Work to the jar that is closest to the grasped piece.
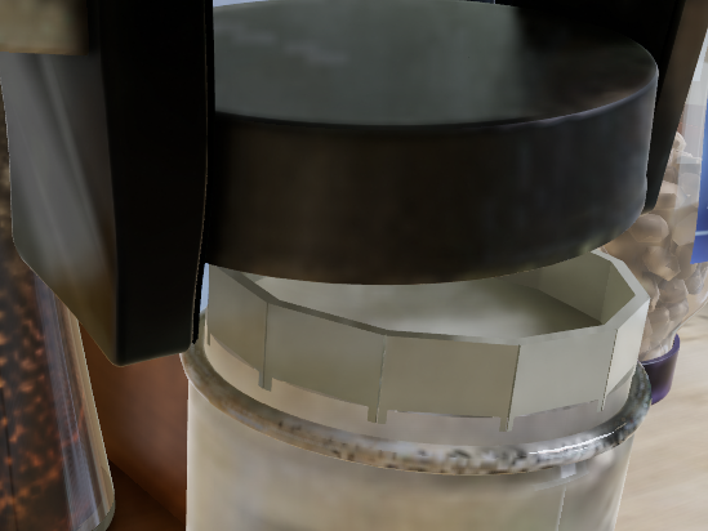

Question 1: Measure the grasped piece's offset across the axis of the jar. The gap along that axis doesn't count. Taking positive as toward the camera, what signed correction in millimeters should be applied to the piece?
-3 mm
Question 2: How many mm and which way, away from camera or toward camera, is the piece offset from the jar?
3 mm toward the camera.
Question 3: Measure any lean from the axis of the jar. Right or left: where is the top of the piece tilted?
left
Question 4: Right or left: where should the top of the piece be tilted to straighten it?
right
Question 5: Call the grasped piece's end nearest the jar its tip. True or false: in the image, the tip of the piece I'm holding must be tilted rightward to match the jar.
False
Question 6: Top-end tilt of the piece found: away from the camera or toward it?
The top end is tilted 5.1° toward the camera.
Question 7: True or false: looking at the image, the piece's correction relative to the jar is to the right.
True
